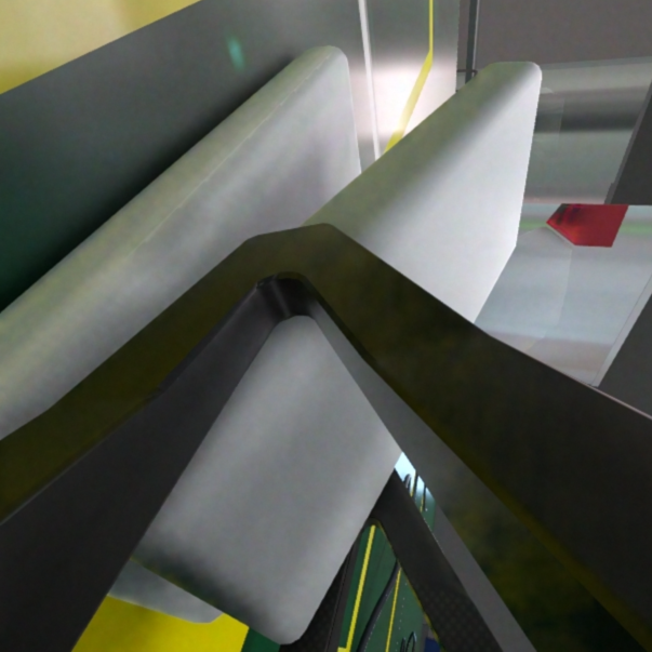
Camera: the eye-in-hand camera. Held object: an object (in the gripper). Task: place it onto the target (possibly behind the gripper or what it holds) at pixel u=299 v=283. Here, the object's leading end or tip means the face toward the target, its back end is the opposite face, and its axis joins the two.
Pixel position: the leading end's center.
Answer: [380, 282]
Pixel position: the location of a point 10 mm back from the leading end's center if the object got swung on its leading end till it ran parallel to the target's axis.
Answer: [417, 285]
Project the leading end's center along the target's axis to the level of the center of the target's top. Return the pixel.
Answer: [304, 275]
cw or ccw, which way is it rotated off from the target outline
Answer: cw
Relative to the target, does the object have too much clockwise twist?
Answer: Yes.
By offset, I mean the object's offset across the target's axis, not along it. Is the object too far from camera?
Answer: Yes
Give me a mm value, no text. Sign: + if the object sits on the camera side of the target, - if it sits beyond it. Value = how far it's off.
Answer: -3
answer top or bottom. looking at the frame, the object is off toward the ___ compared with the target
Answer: top
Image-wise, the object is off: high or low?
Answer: High
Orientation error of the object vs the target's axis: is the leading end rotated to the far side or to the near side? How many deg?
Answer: far side, 14 deg
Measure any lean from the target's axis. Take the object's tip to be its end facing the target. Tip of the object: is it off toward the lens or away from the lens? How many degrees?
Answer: Away from the lens, 14°
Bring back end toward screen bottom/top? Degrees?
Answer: Toward screen top, 10°
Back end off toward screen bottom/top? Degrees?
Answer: Toward screen bottom, 10°
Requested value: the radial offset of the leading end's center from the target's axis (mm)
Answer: 4 mm
